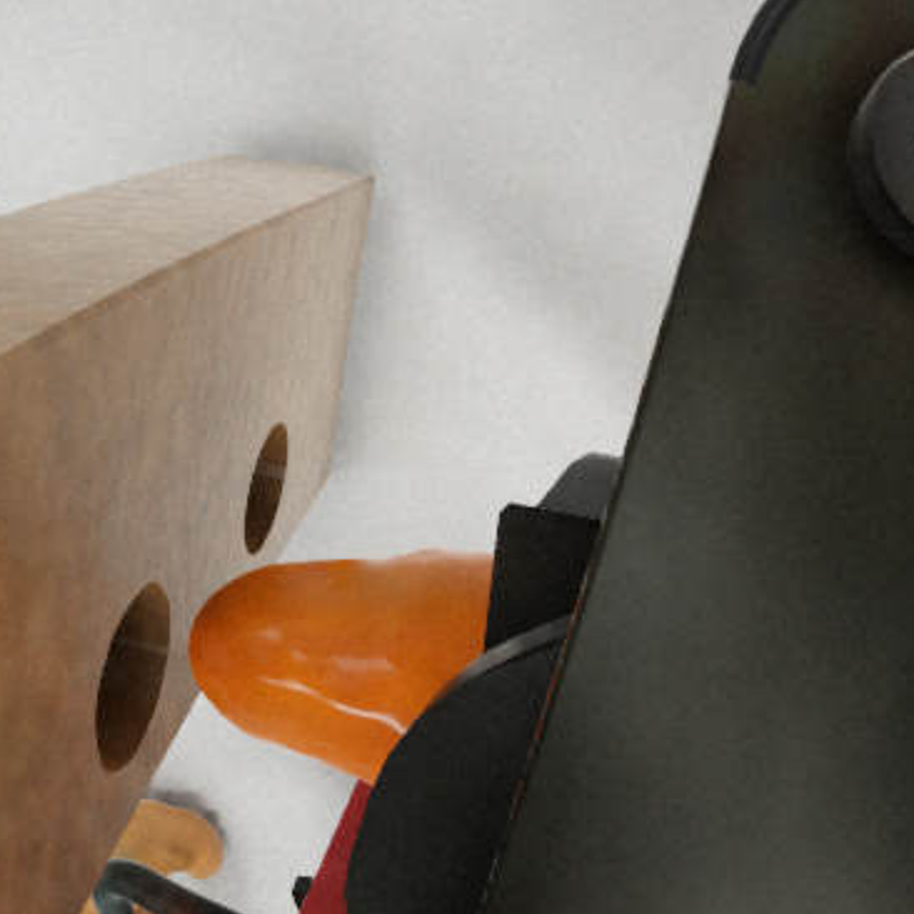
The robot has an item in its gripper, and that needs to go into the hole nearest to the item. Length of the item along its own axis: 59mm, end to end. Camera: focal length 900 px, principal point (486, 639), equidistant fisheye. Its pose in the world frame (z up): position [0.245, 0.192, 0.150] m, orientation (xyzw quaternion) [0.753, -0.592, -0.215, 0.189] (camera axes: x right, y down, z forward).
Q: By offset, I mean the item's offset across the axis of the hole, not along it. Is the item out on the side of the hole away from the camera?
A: No

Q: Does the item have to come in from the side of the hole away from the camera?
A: No

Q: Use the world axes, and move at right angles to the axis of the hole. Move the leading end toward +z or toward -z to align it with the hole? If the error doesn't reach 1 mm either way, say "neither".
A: -z

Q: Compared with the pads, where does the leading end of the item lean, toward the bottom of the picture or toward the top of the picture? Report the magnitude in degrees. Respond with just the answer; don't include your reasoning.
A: Up, 8°

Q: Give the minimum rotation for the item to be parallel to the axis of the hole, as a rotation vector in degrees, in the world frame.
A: [-9, 0, 3]

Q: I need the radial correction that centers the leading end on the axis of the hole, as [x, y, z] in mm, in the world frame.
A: [-7.7, 0.0, -1.3]

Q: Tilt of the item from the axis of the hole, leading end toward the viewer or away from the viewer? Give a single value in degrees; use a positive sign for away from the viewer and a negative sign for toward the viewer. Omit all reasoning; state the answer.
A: -9

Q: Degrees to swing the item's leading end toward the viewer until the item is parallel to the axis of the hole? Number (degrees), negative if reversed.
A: -9

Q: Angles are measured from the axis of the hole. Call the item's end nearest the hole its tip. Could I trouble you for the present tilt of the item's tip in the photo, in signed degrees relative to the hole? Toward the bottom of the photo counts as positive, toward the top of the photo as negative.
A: +4°

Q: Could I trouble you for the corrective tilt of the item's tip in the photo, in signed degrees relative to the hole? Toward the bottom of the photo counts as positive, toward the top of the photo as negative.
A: -4°

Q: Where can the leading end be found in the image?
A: (189, 636)

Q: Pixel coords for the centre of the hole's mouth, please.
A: (134, 678)

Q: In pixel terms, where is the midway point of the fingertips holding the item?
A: (706, 694)

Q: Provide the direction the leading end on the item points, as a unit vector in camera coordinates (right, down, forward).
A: [-0.97, -0.17, -0.19]

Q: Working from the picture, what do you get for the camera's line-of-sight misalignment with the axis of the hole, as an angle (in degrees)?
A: 71°

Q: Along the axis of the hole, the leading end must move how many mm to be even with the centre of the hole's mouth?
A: 6 mm

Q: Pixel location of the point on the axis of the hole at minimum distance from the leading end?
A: (193, 693)

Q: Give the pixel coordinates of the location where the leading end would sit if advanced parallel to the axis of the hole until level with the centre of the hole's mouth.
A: (127, 620)

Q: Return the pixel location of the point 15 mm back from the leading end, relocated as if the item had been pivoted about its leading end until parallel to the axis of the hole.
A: (347, 674)

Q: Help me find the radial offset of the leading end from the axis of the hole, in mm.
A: 8 mm
